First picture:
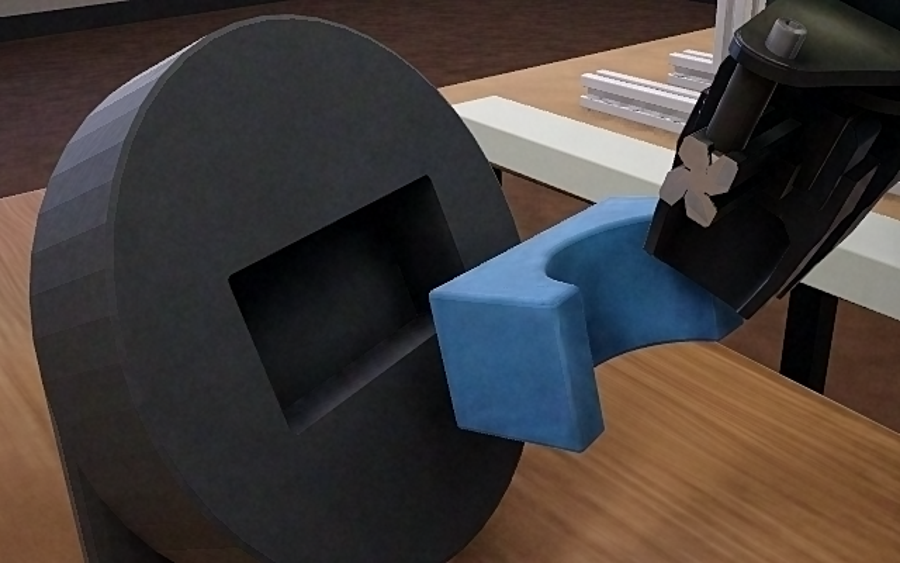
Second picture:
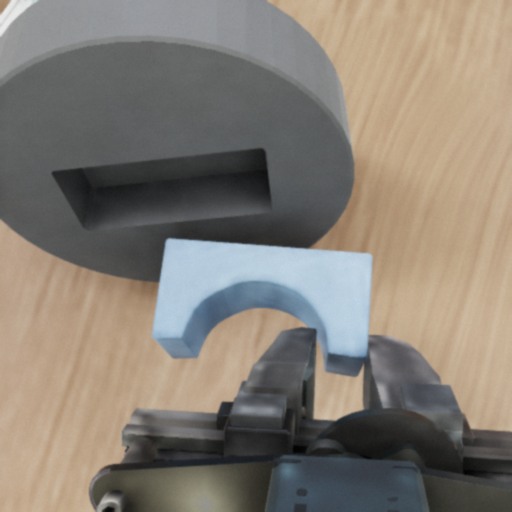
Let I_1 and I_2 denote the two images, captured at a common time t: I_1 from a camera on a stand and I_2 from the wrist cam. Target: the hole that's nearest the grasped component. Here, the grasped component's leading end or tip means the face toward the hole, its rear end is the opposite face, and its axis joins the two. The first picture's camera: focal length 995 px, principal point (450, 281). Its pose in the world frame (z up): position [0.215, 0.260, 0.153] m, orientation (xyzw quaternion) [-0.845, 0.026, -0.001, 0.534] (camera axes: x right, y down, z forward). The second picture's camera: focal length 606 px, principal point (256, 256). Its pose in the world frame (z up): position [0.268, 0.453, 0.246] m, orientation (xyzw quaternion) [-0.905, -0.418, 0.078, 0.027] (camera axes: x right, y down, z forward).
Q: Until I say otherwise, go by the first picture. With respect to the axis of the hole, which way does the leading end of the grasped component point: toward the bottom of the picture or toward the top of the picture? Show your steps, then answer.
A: Leading end at (538, 303)
30 mm back along its center line: (654, 311)
If it were straight, that would be at (660, 276)
The difference has a component of 31.4 px toward the bottom of the picture
At about 5.09 px/mm, that's 31.4 / 5.09 = 6.2 mm
Its rear end leans asin(6.2 / 30) = 12° that way, so its leading end points toward the top of the picture
Final answer: up

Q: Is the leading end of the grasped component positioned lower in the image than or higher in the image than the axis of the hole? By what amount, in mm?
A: lower, 10.8 mm

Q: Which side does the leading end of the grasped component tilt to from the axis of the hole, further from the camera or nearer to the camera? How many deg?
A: further, 8 degrees

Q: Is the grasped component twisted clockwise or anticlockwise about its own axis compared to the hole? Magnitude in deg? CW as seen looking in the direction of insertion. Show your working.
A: Across its leading end, its midline runs from (523, 240) to (552, 364)
Matched to the hole, that would run from (522, 241) to (553, 364)
So it's rolled about 2° clockwise
Final answer: clockwise, 2 degrees

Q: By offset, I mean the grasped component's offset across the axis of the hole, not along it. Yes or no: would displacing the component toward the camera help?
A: Yes

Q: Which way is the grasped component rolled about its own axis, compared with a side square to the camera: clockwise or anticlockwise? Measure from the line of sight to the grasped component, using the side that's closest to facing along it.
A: anticlockwise
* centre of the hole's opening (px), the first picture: (368, 291)
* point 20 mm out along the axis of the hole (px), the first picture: (441, 271)
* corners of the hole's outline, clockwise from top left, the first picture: (221, 279), (428, 173), (480, 300), (294, 437)
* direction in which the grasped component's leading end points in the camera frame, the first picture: [-0.70, -0.03, 0.72]
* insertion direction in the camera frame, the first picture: [-0.75, 0.19, 0.63]
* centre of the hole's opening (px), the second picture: (167, 193)
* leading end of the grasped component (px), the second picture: (269, 262)
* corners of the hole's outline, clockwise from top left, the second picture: (46, 171), (264, 147), (276, 212), (86, 231)
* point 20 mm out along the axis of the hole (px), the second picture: (163, 246)
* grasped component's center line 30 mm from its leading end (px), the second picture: (257, 355)
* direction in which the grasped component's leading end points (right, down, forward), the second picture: [0.13, -0.93, 0.36]
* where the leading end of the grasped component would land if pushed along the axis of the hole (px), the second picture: (267, 218)
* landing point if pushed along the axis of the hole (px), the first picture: (477, 317)

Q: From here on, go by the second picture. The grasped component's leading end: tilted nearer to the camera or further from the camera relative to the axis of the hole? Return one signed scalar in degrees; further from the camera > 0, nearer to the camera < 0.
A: -12

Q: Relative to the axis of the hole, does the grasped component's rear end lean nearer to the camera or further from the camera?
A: further
